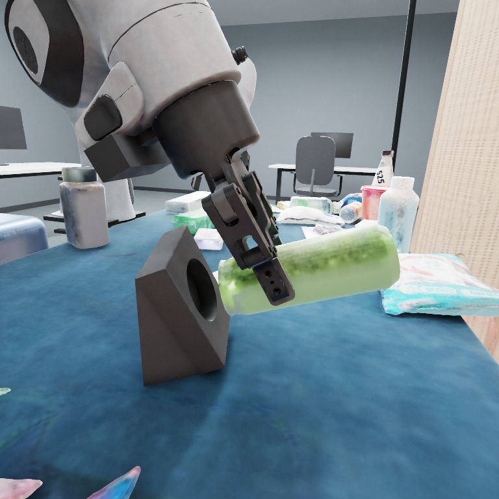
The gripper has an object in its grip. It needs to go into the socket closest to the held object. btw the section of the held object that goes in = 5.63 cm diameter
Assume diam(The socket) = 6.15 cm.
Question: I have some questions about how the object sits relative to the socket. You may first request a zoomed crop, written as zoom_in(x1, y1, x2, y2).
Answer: zoom_in(90, 170, 380, 460)
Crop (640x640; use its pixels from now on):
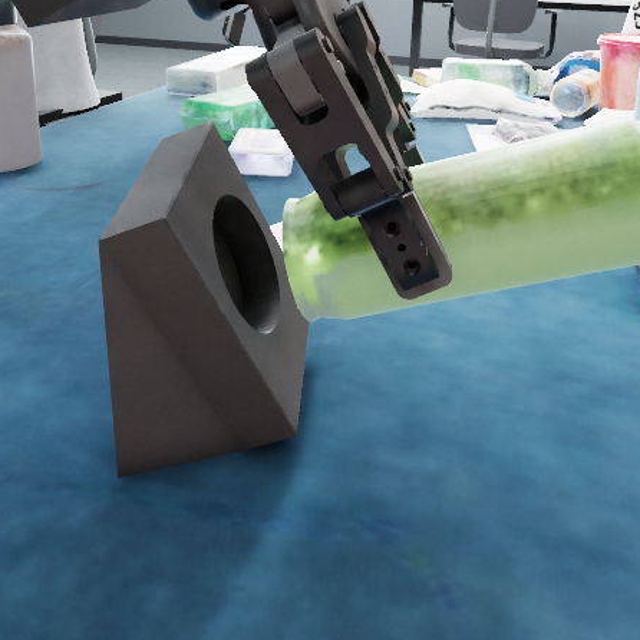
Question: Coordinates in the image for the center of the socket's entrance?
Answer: [248, 262]
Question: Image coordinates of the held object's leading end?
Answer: [300, 259]
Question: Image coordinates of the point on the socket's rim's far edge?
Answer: [272, 255]
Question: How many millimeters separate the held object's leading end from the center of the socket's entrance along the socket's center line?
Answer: 22 mm
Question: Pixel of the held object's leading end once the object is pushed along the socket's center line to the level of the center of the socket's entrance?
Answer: [254, 275]
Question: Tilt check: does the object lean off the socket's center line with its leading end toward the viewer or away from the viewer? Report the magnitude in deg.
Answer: 2° toward
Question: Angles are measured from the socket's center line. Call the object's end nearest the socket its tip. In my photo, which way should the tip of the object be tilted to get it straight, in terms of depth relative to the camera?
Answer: Away from the camera
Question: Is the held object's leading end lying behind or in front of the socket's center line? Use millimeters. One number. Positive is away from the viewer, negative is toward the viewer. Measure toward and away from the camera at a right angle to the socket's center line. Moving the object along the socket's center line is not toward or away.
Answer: 2
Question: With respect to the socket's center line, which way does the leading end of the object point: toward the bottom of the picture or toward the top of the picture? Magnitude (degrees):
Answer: 6° up
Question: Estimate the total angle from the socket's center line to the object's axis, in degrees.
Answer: 7
